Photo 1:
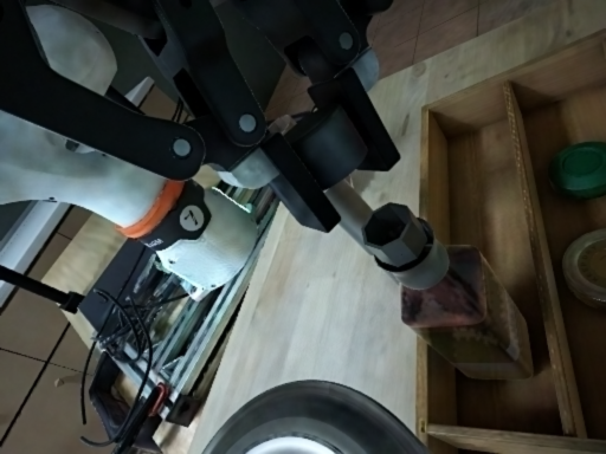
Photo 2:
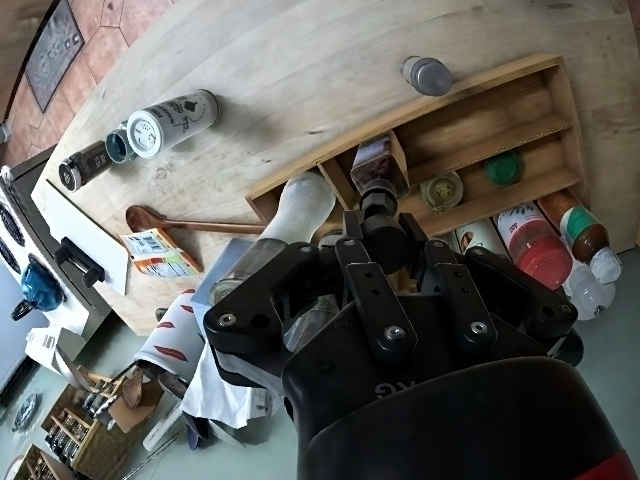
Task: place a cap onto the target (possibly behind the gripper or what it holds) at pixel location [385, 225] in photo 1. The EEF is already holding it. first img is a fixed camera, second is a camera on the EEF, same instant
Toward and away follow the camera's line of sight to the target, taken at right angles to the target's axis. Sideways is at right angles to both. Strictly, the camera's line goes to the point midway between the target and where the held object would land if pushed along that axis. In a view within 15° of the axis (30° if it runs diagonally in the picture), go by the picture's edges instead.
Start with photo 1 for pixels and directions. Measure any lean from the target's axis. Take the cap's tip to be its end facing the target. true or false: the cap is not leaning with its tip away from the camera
true

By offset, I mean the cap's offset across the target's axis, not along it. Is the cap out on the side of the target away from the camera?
Yes

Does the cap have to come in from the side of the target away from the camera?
Yes
